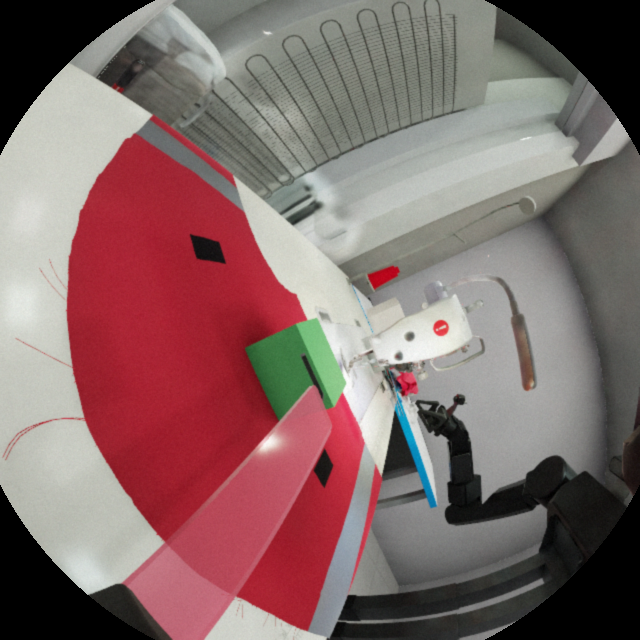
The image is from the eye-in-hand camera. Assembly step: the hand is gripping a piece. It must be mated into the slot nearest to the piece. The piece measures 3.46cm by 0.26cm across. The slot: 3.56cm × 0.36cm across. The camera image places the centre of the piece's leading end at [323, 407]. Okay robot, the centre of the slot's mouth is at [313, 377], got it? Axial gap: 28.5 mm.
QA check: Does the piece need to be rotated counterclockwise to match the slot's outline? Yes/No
Yes
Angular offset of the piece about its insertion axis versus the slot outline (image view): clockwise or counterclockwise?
clockwise
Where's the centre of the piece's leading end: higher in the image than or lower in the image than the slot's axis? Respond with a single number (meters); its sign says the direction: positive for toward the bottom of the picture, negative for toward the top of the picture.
0.0093
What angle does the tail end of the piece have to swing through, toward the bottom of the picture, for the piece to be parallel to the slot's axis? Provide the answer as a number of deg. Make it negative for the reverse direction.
-5
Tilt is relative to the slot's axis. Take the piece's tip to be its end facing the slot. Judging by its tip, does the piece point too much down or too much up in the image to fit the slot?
up
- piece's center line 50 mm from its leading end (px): [291, 457]
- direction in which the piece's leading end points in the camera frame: [0.30, -0.17, 0.94]
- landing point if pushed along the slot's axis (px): [333, 391]
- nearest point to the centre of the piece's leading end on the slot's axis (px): [299, 391]
